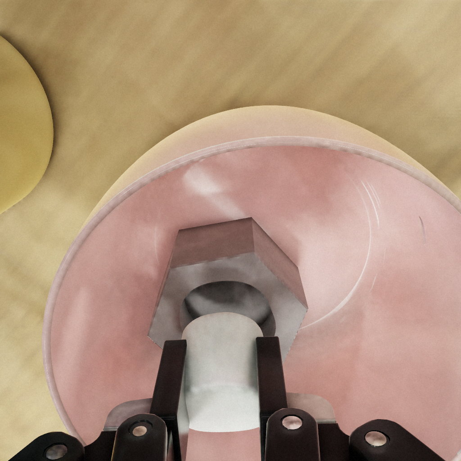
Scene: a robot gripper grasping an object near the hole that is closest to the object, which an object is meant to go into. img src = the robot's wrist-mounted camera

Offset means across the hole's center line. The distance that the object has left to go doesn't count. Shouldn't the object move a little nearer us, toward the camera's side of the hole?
No

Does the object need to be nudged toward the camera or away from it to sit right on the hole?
Away from it

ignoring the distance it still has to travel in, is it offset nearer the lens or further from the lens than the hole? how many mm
nearer the lens, 2 mm

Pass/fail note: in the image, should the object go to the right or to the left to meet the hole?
To the right

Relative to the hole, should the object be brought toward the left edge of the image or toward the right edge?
It should be brought toward the right edge.

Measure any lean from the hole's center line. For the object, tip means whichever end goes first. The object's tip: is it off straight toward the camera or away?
Toward, by 18.9°.
